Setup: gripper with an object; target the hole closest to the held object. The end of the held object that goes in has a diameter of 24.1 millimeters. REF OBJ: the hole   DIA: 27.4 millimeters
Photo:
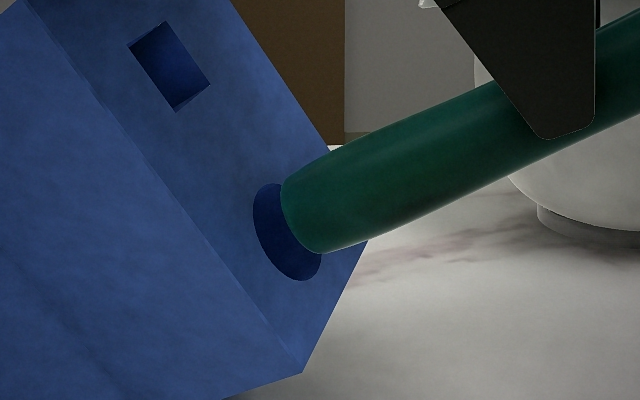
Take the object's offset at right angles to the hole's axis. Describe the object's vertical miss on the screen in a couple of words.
Too far up
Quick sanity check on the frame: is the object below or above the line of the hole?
Above
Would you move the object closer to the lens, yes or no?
No
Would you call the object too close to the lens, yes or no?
Yes
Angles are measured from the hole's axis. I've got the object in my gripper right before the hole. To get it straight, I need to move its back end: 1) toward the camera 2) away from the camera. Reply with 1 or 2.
1
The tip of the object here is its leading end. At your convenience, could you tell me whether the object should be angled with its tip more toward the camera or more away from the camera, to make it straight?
Away
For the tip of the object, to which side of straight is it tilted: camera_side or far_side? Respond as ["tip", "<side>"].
["tip", "camera_side"]
